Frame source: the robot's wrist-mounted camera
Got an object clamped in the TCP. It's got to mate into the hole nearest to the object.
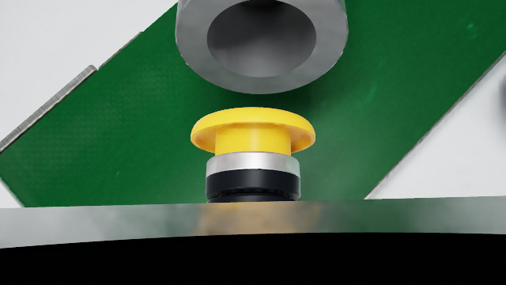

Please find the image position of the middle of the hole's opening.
(261, 41)

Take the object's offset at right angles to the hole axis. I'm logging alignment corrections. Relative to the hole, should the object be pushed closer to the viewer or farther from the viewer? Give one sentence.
It should be pushed farther from the viewer.

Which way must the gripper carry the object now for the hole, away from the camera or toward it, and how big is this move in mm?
Away from the camera, 3.2 mm.

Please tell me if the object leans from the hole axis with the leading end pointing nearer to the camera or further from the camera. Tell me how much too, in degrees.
16° nearer

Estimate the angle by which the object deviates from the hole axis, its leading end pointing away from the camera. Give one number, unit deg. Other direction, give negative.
-16

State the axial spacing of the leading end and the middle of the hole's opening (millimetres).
37.6

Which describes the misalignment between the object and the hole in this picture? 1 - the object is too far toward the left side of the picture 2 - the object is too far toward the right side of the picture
1

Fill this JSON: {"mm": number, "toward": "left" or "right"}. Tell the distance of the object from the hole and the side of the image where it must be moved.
{"mm": 3.2, "toward": "right"}

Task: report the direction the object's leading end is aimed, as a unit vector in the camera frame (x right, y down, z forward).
[0.00, -0.96, 0.30]

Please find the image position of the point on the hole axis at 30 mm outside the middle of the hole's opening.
(262, 109)

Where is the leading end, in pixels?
(252, 123)

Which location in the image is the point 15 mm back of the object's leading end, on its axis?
(252, 171)

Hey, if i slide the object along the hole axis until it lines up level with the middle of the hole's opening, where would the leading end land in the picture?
(252, 35)

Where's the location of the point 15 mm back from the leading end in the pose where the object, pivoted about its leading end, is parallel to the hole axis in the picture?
(253, 165)
